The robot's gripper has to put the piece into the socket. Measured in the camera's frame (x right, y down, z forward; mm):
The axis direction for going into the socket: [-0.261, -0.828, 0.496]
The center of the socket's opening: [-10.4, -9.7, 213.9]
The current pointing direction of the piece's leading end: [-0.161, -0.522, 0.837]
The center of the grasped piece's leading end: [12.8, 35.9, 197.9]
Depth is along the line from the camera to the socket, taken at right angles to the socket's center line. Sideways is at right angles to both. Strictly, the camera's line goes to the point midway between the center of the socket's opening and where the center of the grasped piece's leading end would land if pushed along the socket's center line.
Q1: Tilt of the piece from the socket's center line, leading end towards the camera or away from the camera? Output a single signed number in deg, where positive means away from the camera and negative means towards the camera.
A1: 27
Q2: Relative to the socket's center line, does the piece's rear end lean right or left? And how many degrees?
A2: 1 degree left
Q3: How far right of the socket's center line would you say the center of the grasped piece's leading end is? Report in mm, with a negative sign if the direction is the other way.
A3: 9
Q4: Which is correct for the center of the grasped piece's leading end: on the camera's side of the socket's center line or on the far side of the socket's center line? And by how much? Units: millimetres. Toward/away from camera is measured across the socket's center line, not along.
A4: 11 mm to the far side
